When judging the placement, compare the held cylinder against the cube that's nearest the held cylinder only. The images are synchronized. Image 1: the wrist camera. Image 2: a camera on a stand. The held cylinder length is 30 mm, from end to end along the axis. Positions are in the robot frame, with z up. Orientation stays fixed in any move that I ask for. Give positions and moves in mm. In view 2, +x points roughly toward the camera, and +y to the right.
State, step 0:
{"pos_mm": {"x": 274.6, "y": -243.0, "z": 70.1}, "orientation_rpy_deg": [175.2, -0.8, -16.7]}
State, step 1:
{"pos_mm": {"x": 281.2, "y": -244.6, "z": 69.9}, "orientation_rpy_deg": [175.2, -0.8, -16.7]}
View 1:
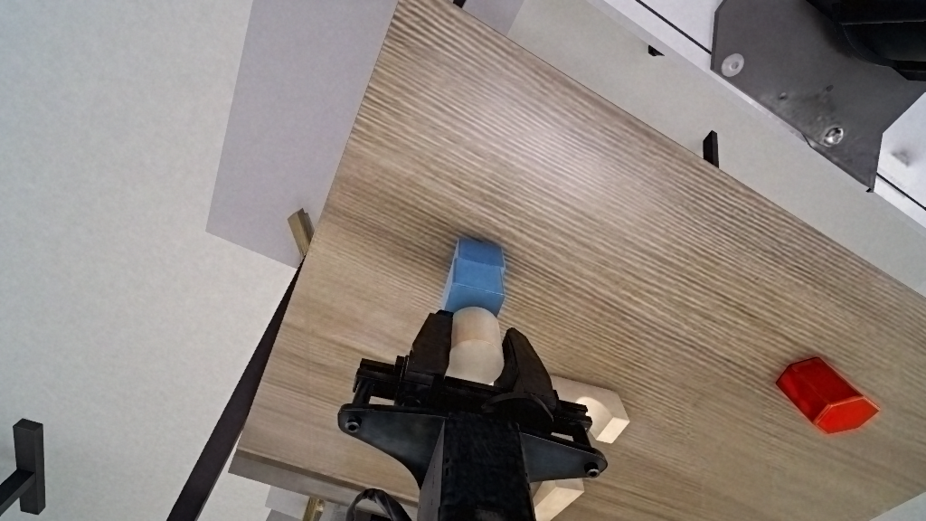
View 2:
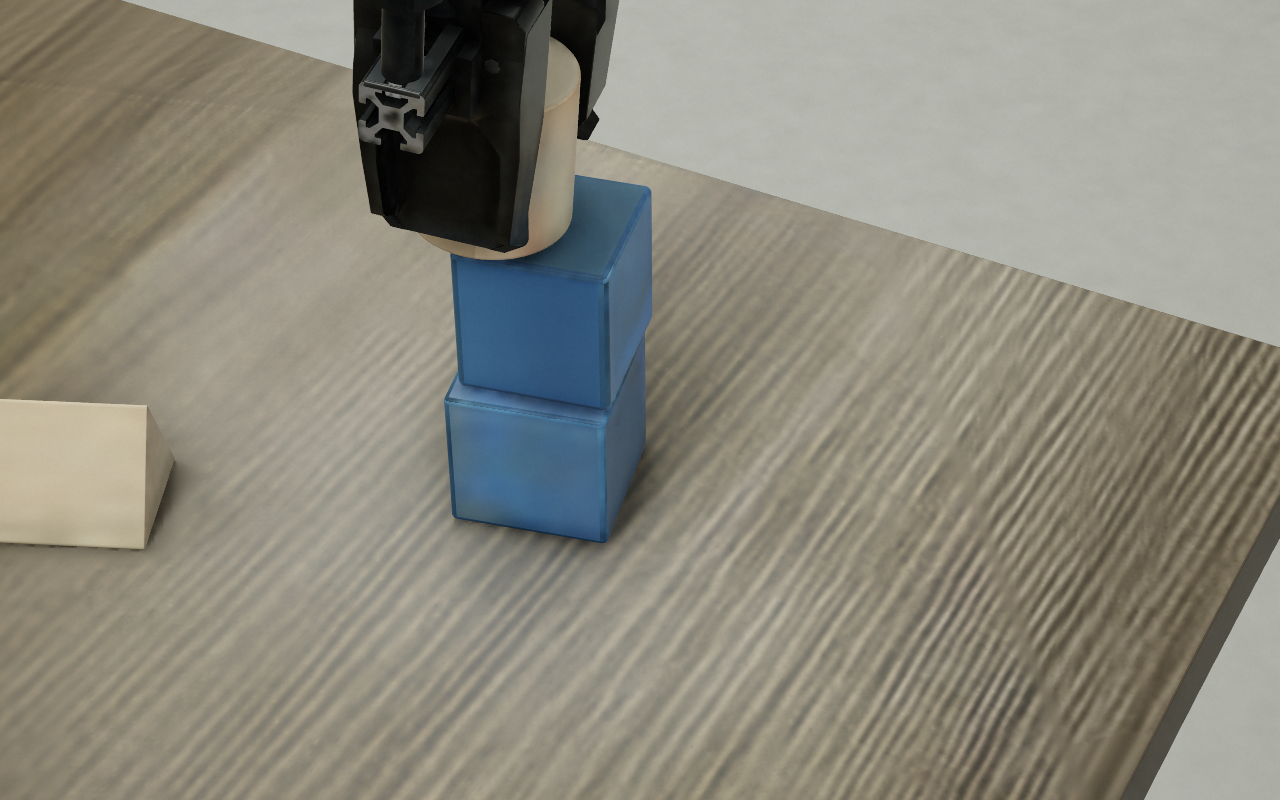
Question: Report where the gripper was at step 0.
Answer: {"x": 274.6, "y": -243.0, "z": 70.1}
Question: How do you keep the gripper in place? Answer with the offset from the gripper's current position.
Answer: {"x": 0.0, "y": 0.0, "z": 0.0}
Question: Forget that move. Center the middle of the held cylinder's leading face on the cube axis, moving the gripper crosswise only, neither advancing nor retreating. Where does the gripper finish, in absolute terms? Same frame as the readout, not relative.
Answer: {"x": 280.9, "y": -233.7, "z": 69.9}
